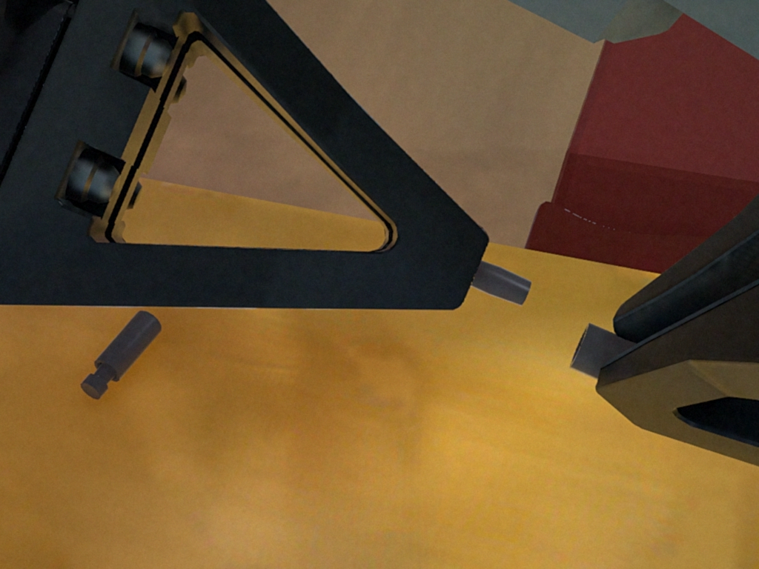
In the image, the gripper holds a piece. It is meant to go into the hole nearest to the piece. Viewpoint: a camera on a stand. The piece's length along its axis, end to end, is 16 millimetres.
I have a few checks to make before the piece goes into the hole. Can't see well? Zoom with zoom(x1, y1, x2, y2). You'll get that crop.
zoom(430, 150, 660, 380)
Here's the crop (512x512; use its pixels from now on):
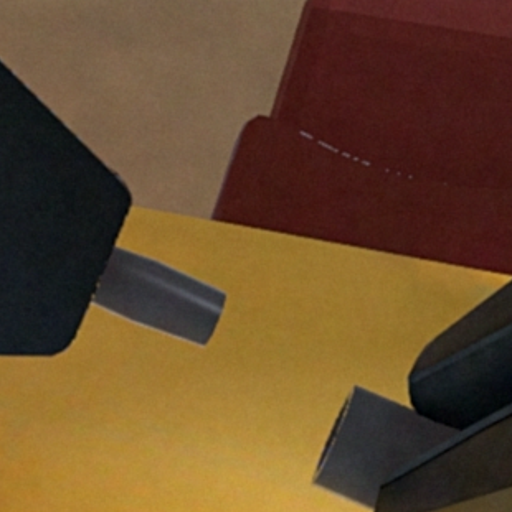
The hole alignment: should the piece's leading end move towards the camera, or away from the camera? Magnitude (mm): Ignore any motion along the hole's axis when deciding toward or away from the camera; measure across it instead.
Hard to tell from this view: somewhere between 3.0 mm towards and 9.0 mm away. I'd look again from closer, or from another side.
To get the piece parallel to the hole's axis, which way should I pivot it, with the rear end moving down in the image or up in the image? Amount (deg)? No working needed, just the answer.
Up, 2°
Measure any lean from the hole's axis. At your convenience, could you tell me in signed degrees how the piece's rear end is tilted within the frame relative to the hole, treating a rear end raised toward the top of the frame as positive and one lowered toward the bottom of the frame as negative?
-2°
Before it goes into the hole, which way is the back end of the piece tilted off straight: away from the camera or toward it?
The back end is tilted 9° toward the camera.
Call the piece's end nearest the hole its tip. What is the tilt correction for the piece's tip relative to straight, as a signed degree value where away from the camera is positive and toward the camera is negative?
-9°
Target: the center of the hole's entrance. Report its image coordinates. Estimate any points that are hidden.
(333, 435)
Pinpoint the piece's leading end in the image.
(214, 319)
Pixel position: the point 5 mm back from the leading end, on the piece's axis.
(155, 295)
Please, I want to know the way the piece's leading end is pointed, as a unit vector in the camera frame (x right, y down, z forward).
[0.93, 0.37, 0.04]
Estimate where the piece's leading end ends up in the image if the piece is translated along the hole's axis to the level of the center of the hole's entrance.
(357, 381)
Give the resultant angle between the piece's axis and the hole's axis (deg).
9°
